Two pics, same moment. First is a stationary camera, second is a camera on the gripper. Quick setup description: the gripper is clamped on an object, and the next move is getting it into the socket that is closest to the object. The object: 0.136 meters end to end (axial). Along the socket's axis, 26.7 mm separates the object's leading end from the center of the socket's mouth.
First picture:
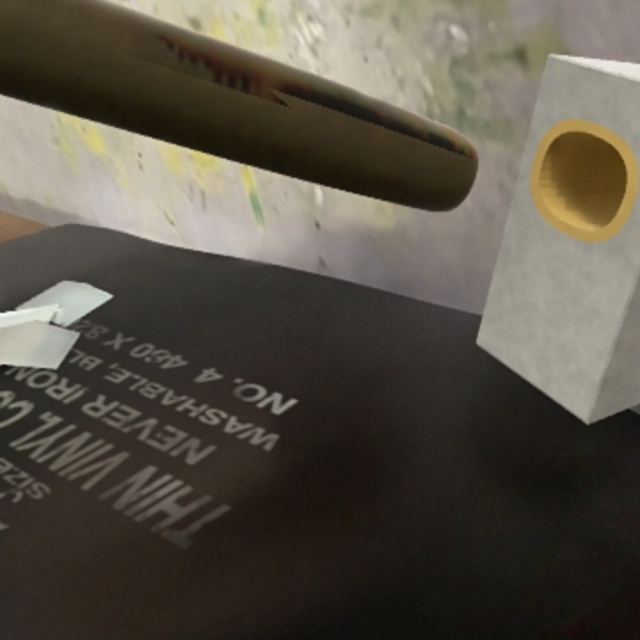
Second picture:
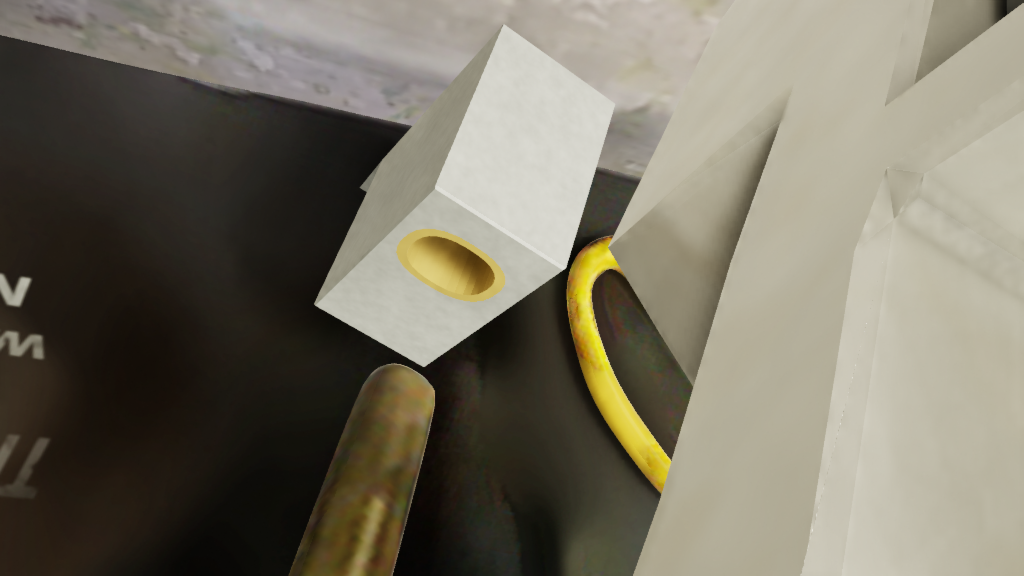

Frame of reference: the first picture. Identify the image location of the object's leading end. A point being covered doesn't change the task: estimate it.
(453, 173)

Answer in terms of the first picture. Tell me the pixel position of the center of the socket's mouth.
(580, 180)

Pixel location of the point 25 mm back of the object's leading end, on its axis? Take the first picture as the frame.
(298, 123)

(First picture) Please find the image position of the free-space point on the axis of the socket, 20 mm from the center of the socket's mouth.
(491, 185)

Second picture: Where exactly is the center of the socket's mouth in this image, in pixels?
(450, 266)

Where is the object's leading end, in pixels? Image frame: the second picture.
(402, 382)

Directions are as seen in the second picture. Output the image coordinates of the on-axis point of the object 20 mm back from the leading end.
(372, 476)

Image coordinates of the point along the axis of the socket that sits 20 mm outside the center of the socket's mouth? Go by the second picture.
(416, 355)

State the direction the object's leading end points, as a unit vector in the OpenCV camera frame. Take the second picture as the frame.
[0.15, -0.64, 0.75]

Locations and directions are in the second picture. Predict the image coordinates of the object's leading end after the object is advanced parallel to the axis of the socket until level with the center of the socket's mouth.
(450, 260)

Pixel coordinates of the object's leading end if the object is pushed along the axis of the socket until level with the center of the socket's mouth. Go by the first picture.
(578, 168)

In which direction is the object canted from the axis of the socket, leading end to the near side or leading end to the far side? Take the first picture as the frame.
Far side

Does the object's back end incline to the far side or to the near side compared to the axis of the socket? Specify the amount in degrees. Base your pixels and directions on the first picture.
Near side, 4 deg

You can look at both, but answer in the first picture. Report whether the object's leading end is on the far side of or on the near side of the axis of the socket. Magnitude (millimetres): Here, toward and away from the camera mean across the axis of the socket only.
0 mm

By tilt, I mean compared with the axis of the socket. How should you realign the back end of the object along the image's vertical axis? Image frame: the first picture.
Tilt it down

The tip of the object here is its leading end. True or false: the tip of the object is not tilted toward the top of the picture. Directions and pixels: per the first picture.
True

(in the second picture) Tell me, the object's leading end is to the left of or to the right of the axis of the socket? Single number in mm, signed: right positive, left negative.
0

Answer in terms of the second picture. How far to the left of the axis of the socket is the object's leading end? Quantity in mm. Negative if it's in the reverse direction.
0

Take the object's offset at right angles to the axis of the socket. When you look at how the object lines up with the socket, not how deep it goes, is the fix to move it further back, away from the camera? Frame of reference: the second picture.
Yes

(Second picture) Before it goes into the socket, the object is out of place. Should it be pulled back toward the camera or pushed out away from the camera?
Pushed out
